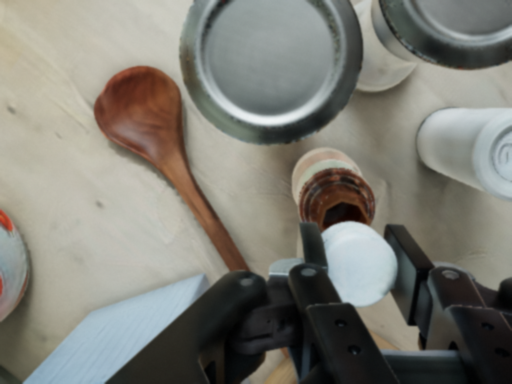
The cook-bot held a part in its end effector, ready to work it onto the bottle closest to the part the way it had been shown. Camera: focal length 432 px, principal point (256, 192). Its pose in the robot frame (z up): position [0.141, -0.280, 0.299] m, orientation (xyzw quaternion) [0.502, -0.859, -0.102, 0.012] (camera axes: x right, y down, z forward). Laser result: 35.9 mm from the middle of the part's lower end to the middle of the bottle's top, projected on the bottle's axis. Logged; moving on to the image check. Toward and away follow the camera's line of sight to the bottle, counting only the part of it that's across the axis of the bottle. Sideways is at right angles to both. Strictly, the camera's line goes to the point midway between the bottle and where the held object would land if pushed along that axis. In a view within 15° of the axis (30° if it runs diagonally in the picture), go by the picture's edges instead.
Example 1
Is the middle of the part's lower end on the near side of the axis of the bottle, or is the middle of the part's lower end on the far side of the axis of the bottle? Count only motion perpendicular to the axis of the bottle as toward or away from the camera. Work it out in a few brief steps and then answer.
Leading end at (348, 257), bottle at (344, 223)
Gap along the axis ≈ 35.9 mm
Pushed straight on, it lands at (338, 232)
Its miss has a component of 6.5 px to the far side
Scale that way ≈ 2.01 px/mm
Offset = 6.5 / 2.01 = 3.2 mm
Answer: far side

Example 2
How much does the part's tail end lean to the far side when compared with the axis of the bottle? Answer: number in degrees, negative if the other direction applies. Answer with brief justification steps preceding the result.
Leading end at (348, 257)
20 mm back along its center line: (359, 272)
If it were straight, that would be at (355, 276)
The difference has a component of 1.7 px to the near side
At about 2.68 px/mm, that's 1.7 / 2.68 = 0.6 mm
Its tail end leans asin(0.6 / 20) = 2° that way, so its leading end points to the far side
Answer: -2

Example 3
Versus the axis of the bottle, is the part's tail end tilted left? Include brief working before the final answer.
Leading end at (348, 257)
20 mm back along its center line: (359, 272)
If it were straight, that would be at (355, 276)
The difference has a component of 5.2 px right
At about 2.84 px/mm, that's 5.2 / 2.84 = 1.8 mm
Its tail end leans asin(1.8 / 20) = 5° that way, so its leading end points left
Answer: no

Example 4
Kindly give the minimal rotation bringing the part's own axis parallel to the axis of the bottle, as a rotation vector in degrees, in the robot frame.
[-5, -1, 0]

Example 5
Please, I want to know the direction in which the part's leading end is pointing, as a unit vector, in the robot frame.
[-0.02, 0.09, -1.00]
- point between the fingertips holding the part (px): (348, 245)
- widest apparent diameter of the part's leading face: 74 px
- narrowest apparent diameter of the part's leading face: 71 px
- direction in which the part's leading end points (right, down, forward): [0.01, -0.12, 0.99]
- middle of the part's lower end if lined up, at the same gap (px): (354, 246)
